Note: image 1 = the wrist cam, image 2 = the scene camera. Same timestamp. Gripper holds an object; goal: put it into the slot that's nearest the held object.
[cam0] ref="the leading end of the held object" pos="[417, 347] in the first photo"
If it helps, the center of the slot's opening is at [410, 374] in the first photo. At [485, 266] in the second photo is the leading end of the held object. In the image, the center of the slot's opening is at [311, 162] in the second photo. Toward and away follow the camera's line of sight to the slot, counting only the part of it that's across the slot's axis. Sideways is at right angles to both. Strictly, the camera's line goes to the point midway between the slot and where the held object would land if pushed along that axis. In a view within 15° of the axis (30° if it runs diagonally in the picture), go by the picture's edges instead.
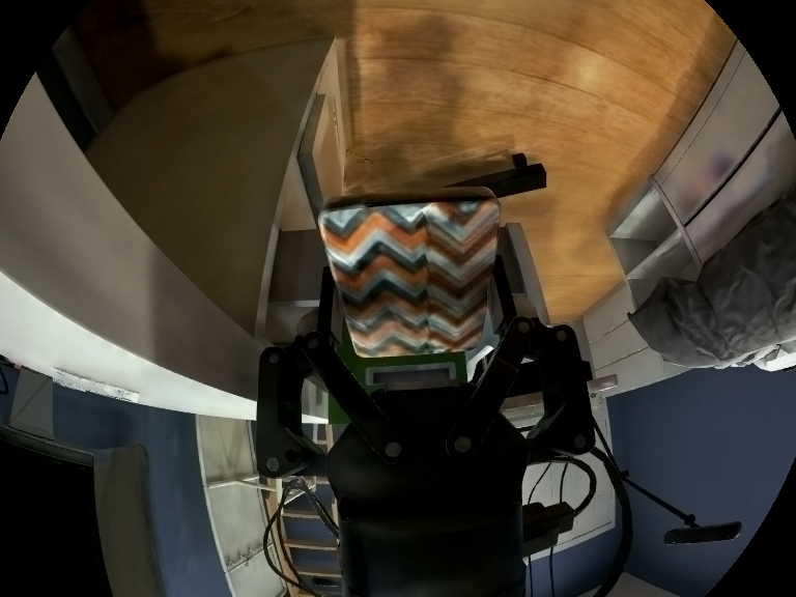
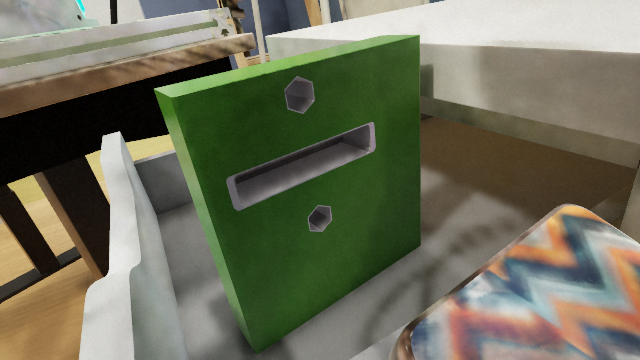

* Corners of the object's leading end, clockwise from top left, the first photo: [362, 341], [471, 334], [475, 351], [360, 359]
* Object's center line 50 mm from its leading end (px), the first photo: [414, 290]
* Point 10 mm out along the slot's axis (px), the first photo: [410, 372]
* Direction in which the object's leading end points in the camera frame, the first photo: [0.08, 0.73, 0.68]
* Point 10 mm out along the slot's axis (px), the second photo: [322, 167]
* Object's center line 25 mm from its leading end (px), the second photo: [571, 343]
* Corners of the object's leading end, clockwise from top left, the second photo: [397, 330], [566, 198], [541, 226], [383, 353]
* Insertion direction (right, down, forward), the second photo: [-0.57, -0.30, 0.76]
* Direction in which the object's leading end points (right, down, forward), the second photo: [-0.57, -0.61, 0.54]
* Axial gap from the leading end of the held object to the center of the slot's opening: 101.9 mm
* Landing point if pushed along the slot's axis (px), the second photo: [297, 166]
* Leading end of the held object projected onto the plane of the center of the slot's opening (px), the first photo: [419, 374]
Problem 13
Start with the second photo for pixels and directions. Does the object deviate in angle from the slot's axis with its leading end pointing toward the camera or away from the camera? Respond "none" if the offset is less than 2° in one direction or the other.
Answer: Toward
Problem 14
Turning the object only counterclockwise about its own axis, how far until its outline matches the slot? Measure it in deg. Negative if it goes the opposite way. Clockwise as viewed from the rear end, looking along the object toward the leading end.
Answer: -0.1
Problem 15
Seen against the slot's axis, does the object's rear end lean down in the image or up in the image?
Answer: Down
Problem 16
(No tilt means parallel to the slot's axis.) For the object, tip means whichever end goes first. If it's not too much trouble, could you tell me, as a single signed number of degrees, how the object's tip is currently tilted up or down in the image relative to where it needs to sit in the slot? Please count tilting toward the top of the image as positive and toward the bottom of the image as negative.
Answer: +16.2°
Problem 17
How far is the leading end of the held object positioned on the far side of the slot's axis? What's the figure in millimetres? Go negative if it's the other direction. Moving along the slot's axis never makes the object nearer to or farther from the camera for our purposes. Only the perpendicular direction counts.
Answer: -6.6
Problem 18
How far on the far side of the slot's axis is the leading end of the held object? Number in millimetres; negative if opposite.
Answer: -6.6
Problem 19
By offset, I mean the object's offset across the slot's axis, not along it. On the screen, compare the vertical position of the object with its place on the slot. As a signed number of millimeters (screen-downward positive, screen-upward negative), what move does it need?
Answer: -5.2 mm
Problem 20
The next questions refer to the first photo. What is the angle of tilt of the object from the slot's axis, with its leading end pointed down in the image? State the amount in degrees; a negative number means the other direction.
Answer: 21.9
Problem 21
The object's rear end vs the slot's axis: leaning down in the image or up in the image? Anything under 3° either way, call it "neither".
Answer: Up
